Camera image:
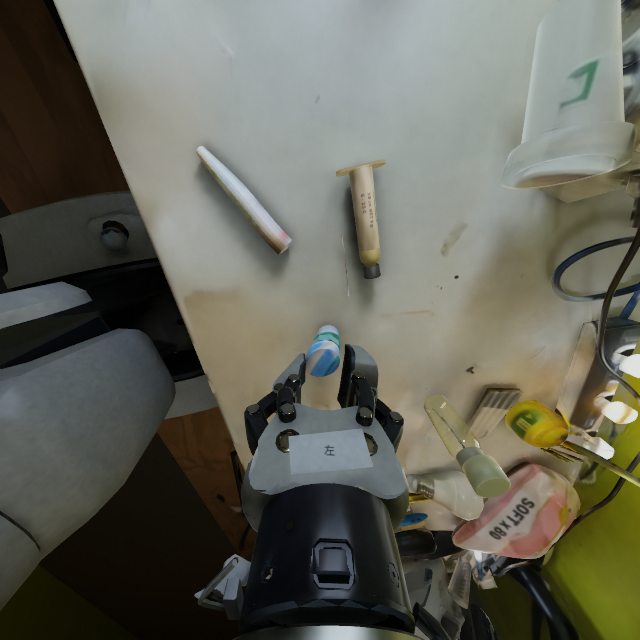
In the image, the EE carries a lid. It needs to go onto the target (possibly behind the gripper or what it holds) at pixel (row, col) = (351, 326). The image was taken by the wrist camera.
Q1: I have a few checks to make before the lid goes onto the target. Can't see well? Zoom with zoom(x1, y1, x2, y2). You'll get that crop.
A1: zoom(270, 310, 370, 410)
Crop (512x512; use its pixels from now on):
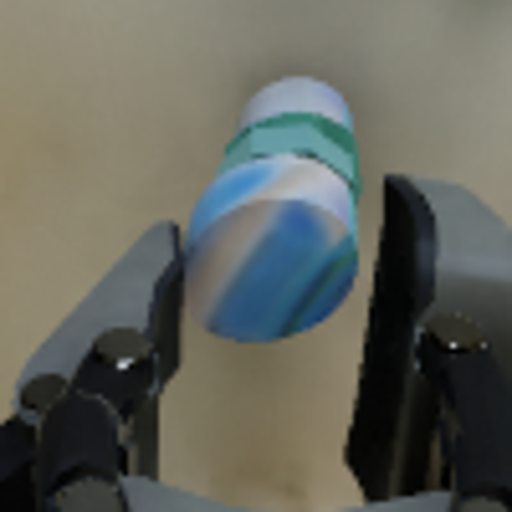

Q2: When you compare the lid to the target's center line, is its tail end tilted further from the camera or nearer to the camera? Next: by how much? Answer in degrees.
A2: Further, 5°

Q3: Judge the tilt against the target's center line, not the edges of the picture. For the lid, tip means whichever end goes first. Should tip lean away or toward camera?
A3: away

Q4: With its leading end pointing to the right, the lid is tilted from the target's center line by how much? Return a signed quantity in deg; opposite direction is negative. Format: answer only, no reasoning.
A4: 0

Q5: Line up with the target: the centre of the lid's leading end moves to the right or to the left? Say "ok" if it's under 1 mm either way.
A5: Right

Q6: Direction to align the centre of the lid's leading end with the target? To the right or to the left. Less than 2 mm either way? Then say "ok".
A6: Right
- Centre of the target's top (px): (287, 213)
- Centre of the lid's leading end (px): (270, 226)
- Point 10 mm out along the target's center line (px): (289, 241)
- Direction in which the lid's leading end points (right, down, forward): [-0.01, -0.47, 0.88]
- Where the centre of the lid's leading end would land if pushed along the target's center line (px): (270, 211)
